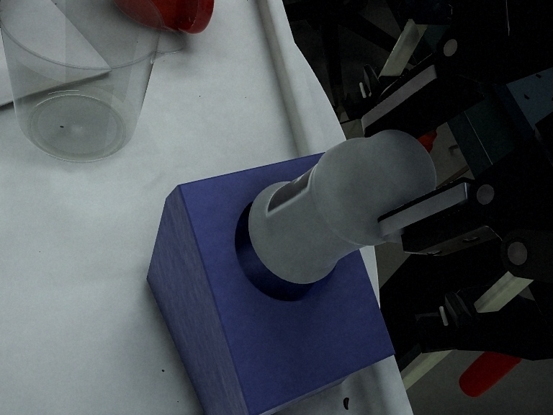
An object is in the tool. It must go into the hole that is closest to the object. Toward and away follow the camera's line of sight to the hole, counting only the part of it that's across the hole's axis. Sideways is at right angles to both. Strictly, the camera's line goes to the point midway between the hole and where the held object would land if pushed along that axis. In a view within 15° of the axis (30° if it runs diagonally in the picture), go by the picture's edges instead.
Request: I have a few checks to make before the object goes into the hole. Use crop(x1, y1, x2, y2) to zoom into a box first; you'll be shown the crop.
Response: crop(180, 80, 450, 350)
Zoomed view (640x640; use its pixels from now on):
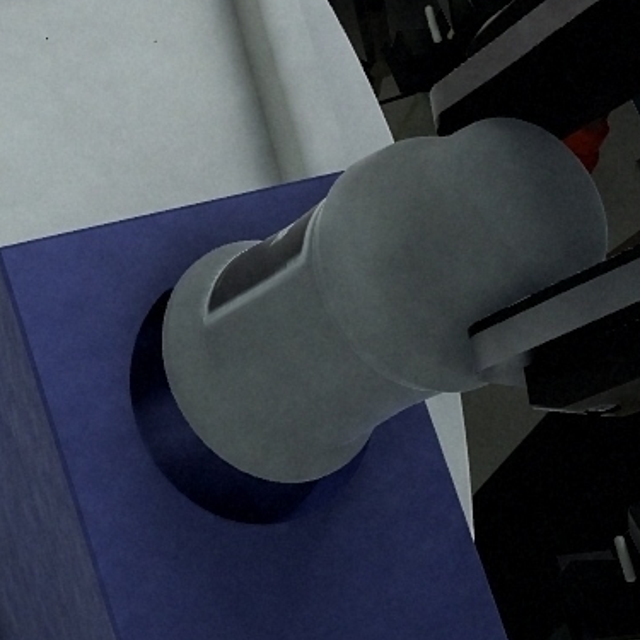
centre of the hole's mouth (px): (256, 389)
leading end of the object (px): (270, 362)
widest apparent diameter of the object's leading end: 249 px
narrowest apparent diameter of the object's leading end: 198 px
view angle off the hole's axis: 27 deg
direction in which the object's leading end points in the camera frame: [-0.50, 0.34, 0.80]
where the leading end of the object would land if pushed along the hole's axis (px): (247, 373)
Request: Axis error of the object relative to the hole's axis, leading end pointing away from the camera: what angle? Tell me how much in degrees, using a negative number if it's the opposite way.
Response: -9
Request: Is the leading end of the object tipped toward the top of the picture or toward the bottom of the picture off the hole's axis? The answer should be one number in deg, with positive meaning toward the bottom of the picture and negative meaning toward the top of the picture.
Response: 3
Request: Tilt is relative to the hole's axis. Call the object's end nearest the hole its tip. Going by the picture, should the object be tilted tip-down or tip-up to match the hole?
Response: tip-up
